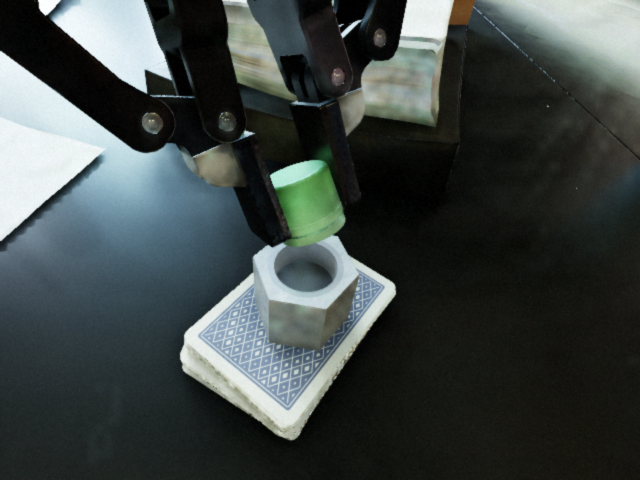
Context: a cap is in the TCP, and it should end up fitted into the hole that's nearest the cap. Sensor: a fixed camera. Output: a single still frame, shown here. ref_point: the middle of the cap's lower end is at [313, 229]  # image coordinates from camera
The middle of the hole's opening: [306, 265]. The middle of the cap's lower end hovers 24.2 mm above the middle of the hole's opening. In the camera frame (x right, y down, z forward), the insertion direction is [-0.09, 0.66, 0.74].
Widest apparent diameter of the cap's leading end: 68 px
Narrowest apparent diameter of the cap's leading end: 26 px
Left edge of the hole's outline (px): [274, 262]
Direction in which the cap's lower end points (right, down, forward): [0.32, 0.85, 0.41]
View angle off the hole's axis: 38°
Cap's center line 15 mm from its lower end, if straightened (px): [316, 199]
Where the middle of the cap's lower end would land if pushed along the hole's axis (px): [308, 269]
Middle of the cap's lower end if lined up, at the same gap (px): [310, 225]
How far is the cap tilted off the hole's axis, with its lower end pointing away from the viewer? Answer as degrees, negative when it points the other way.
-22
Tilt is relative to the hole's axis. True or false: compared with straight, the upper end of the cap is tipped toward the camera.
False
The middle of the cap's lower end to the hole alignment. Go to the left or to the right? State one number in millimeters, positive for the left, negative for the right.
+1.3
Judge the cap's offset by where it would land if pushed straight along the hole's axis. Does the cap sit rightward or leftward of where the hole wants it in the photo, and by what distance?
Rightward, 1.3 mm
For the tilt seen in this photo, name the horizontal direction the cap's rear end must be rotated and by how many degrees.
Right, 25°
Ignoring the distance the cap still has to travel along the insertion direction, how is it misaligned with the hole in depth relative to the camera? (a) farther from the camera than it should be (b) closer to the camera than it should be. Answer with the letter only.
b
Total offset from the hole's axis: 2.2 mm
